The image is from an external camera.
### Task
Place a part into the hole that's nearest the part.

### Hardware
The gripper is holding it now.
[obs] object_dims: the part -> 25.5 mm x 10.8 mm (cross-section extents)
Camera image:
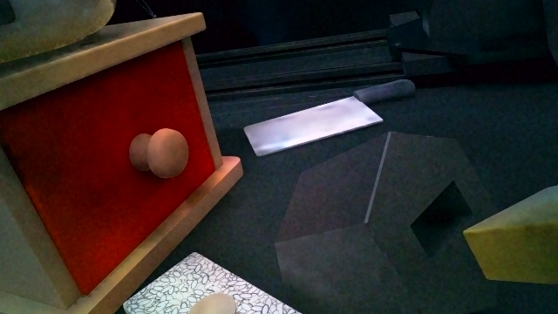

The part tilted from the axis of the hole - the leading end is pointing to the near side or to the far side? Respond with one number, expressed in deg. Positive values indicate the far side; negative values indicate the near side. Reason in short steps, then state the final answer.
If it were straight, the part would be seen about 61° from end-on
It's seen about 39° from end-on
Its back end leans 61 - 39 = 22° to the near side, so its leading end points to the far side
Final answer: 22

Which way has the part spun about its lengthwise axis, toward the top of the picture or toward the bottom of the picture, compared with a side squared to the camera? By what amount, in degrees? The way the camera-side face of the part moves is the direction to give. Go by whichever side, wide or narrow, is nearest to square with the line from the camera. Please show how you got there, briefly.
Across its leading end, its midline runs from [504, 209] to [529, 254]
Square to the camera, that would run from [511, 207] to [522, 256]
So it's rolled about 19° toward the bottom of the picture
Final answer: down, 19°

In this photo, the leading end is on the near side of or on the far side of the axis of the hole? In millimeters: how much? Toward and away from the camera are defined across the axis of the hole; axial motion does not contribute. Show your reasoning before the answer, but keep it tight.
Leading end at [516, 231], hole at [443, 219]
Gap along the axis ≈ 27.3 mm
Pushed straight in, it lands at [419, 244]
Its miss has a component of 29.8 px to the near side
Scale that way ≈ 2.31 px/mm
Offset = 29.8 / 2.31 = 12.9 mm
Final answer: near side, 12.9 mm

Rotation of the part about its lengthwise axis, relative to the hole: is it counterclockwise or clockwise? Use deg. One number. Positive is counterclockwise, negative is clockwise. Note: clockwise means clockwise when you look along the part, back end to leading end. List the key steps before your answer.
Across its leading end, its midline runs from [504, 209] to [529, 254]
Matched to the hole, that would run from [501, 211] to [532, 252]
So it's rolled about 11° clockwise
Final answer: -11
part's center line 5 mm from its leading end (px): [534, 229]
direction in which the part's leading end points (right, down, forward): [-0.15, 0.25, 0.96]
